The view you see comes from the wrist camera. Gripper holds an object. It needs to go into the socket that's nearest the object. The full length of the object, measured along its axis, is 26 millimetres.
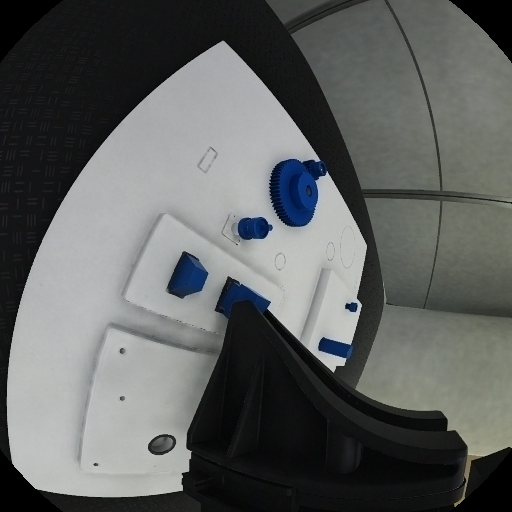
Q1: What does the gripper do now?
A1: Swing the object's tail end 16° up in the image, pivoting on its leading end. Shift the object 1.6 mm down in the image and 3.0 mm away from the camera. Then guide it straight in.
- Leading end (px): (229, 294)
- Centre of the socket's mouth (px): (229, 297)
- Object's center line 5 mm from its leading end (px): (234, 298)
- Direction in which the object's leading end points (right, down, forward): [-0.61, -0.30, 0.73]
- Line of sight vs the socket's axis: 41°
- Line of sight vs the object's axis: 43°
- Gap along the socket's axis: 2.8 mm
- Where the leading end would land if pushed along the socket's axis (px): (227, 293)
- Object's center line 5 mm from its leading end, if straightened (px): (234, 296)
